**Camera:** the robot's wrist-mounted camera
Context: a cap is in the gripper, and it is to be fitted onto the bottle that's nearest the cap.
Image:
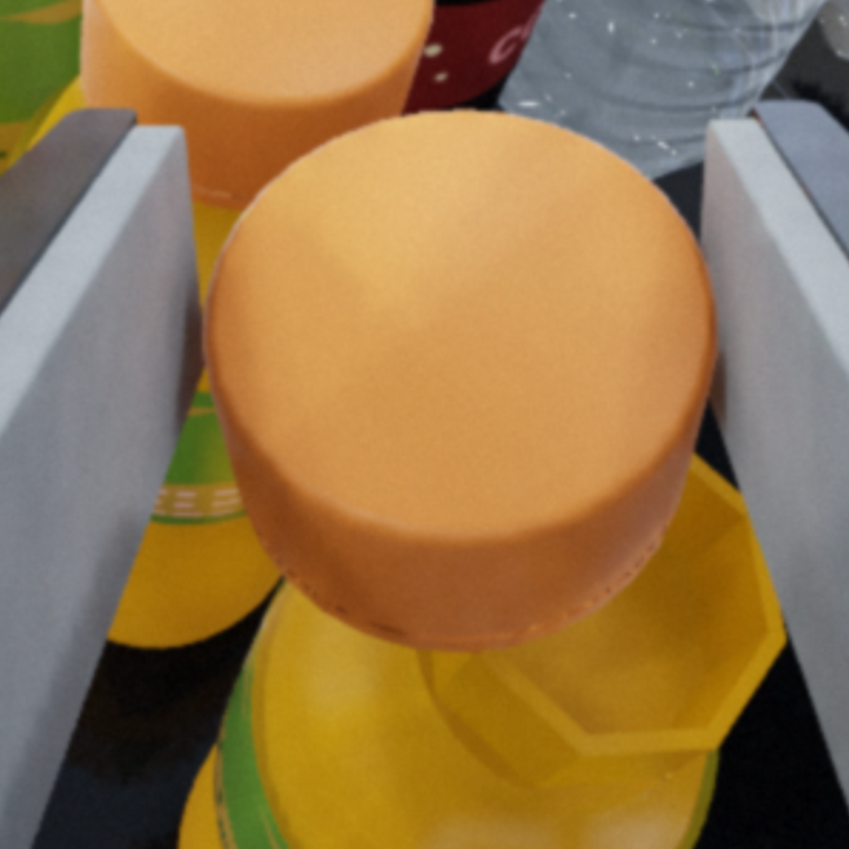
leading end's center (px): [462, 428]
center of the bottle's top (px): [625, 578]
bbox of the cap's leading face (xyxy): [236, 243, 686, 654]
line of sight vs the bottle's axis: 27 deg
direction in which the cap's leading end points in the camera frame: [-0.03, 0.61, 0.79]
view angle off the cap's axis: 27 deg
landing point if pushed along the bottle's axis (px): [435, 471]
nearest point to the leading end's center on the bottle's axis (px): [666, 542]

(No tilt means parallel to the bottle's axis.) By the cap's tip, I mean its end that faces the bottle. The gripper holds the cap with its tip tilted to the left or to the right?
The tip is tilted to the right.

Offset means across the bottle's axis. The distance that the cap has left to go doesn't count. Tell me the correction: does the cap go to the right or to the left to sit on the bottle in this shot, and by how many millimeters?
To the right, 15 millimeters

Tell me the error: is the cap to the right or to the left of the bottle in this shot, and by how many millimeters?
To the left, 15 millimeters

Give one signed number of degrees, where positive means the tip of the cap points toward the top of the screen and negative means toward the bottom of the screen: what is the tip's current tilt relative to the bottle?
-4

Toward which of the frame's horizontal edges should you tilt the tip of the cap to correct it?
Toward the top edge

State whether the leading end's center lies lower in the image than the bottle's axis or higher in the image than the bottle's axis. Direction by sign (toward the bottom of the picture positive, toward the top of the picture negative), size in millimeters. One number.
-7

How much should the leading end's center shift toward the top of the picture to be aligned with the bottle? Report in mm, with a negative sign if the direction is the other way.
-7
